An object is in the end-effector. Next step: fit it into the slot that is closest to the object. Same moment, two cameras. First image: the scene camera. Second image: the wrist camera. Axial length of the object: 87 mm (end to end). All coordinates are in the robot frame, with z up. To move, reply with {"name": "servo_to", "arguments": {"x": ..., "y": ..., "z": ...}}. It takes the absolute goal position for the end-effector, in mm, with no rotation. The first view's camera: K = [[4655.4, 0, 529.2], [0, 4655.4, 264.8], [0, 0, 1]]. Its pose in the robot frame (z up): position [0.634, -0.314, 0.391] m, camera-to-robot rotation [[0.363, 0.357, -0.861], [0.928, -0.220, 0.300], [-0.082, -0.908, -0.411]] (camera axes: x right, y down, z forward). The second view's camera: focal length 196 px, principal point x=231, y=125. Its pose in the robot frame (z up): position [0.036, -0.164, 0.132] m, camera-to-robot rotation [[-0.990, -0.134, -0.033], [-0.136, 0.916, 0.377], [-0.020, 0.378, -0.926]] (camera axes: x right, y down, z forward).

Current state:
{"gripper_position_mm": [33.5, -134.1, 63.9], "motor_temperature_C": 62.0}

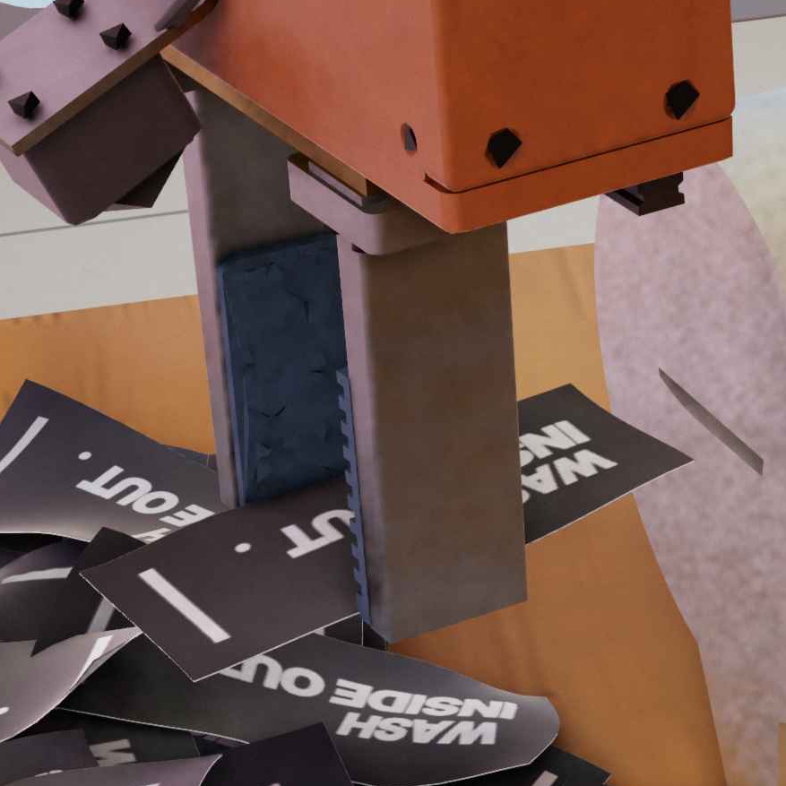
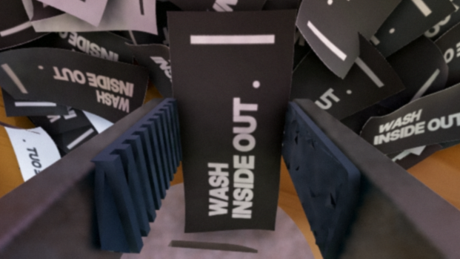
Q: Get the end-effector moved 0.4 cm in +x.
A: {"name": "servo_to", "arguments": {"x": 37.5, "y": -134.1, "z": 63.9}}

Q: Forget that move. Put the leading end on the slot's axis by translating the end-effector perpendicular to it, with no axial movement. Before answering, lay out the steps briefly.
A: Now at [33.5, -134.1, 63.9]
Move by [6.1, 0.0, 0.4]
x: 33.5 + 6.1 = 39.6
y: -134.1 + 0.0 = -134.1
z: 63.9 + 0.4 = 64.3
So: {"name": "servo_to", "arguments": {"x": 39.6, "y": -134.1, "z": 64.3}}
